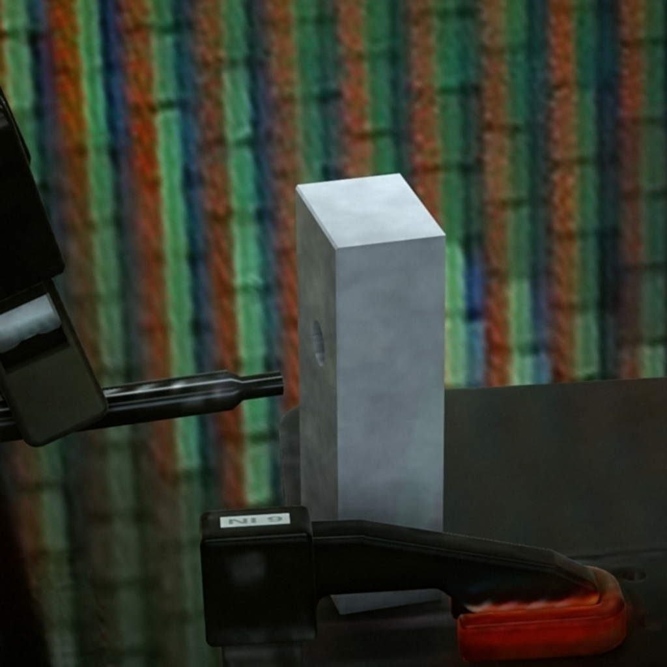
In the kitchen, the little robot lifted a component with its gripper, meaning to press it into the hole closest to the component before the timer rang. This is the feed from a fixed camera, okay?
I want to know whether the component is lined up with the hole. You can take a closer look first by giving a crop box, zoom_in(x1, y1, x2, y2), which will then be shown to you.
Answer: zoom_in(170, 260, 400, 490)
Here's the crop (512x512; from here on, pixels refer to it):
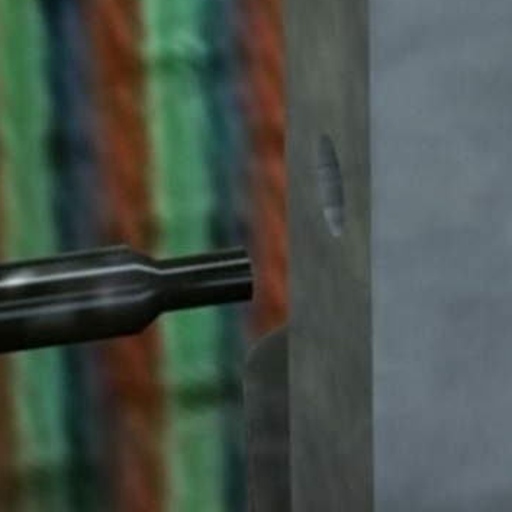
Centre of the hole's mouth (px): x=330, y=185
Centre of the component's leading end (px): x=246, y=274
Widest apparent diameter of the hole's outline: 105 px
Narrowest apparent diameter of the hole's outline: 23 px
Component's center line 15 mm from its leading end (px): x=113, y=292
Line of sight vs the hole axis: 77.3 degrees
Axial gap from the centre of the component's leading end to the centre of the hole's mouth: 11 mm
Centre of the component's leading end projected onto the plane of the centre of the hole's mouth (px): x=341, y=261

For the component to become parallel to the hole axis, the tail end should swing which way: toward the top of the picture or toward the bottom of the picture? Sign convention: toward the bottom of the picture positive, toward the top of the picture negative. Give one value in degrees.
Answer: -0.5

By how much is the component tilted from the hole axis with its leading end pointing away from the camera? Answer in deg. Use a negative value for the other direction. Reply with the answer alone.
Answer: 0.3
